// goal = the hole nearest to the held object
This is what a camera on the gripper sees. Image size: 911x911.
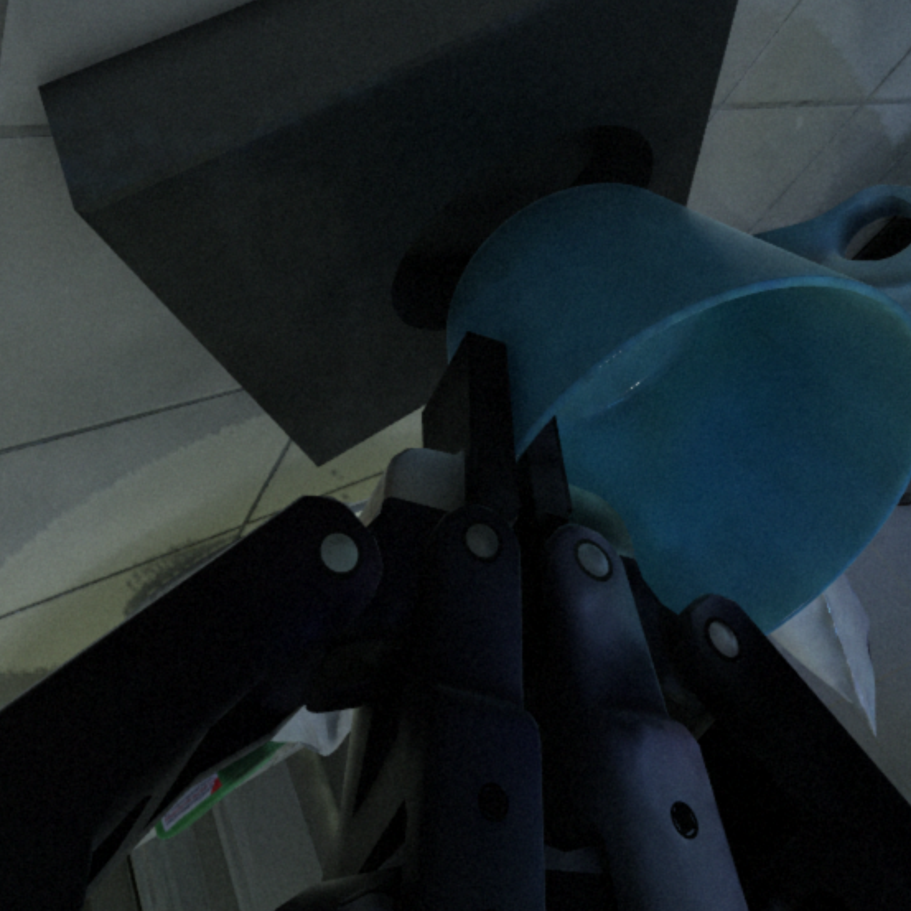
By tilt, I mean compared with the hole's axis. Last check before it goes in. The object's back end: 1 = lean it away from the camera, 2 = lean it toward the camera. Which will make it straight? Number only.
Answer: 1
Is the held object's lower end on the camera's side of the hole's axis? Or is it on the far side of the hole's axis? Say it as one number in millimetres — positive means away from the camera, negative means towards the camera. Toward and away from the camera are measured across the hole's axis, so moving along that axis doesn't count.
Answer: 4.2
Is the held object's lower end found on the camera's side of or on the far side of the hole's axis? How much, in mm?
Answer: far side, 4.2 mm
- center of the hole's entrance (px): (530, 235)
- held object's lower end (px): (574, 299)
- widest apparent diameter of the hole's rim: 304 px
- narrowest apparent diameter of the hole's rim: 132 px
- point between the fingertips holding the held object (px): (484, 380)
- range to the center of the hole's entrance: 21.0 cm
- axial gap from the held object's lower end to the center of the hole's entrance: 19.5 mm
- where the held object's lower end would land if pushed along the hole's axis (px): (534, 240)
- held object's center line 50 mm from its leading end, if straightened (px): (698, 482)
